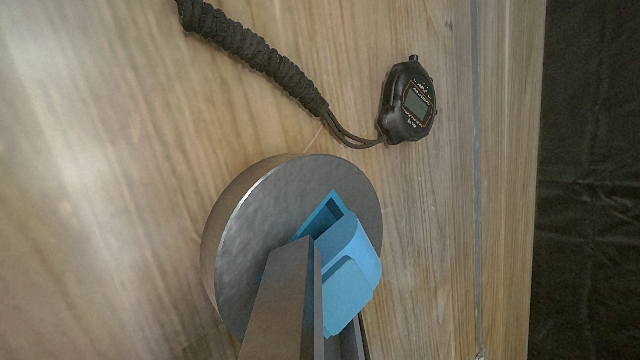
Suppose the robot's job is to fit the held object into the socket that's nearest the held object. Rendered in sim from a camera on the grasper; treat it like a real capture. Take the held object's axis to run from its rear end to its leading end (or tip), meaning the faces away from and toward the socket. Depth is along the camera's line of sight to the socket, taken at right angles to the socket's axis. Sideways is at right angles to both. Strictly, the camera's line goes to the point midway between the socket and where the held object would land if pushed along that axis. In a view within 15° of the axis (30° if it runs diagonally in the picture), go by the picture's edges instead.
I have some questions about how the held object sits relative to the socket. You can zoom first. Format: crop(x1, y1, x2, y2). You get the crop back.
crop(220, 140, 440, 360)
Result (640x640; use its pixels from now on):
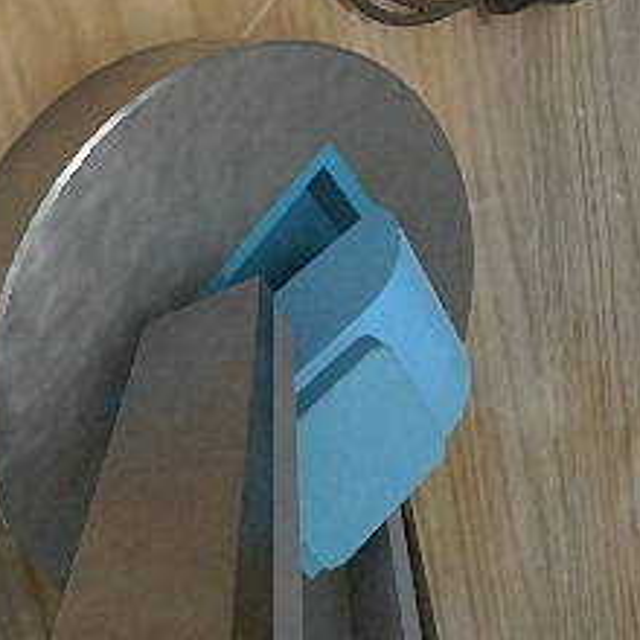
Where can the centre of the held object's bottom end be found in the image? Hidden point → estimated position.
(317, 352)
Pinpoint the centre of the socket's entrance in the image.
(287, 331)
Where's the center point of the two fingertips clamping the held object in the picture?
(286, 416)
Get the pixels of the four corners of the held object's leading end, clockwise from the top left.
(163, 388), (377, 203), (442, 324), (256, 504)
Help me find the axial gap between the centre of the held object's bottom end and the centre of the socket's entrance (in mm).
10.5
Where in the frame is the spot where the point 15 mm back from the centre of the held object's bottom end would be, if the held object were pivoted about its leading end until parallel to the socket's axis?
(375, 386)
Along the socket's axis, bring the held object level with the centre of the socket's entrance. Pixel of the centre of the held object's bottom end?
(282, 333)
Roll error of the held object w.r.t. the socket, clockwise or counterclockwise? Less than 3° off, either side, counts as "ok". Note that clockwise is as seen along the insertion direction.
Clockwise
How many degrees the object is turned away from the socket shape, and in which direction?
7.0° clockwise
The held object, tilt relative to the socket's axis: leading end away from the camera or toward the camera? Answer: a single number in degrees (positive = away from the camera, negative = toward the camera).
5.3
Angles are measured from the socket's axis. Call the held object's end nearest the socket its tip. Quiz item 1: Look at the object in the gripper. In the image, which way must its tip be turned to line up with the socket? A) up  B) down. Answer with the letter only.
B
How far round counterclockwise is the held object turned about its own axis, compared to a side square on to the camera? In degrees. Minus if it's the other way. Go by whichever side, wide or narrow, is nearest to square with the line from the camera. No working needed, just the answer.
-12.4
